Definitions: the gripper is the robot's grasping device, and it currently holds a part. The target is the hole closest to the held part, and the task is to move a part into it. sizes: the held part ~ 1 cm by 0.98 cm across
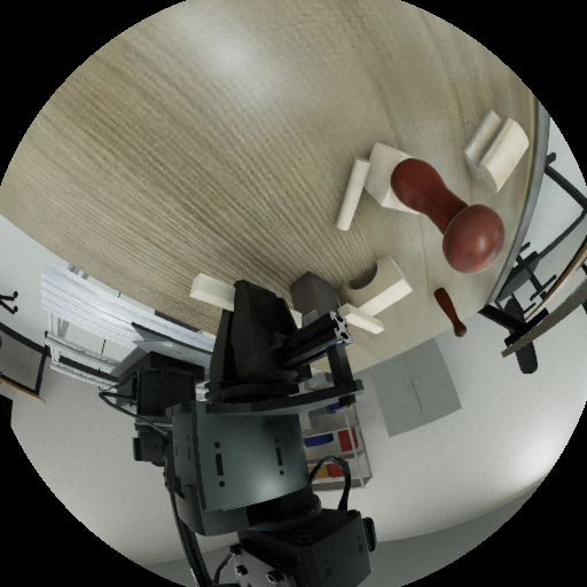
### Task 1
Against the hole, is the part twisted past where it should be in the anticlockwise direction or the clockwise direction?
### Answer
clockwise
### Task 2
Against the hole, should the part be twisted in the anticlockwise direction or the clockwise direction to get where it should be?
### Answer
anticlockwise
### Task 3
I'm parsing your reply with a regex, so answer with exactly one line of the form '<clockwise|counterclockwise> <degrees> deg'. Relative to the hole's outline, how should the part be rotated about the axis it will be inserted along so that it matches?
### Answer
counterclockwise 15 deg
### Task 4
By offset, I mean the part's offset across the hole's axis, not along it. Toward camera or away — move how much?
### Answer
2.9 mm away from the camera.
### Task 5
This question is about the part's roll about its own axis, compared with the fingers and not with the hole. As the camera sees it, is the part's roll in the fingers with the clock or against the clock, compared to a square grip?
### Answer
with the clock
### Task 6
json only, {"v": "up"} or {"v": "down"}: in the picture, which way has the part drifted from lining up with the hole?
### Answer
{"v": "down"}
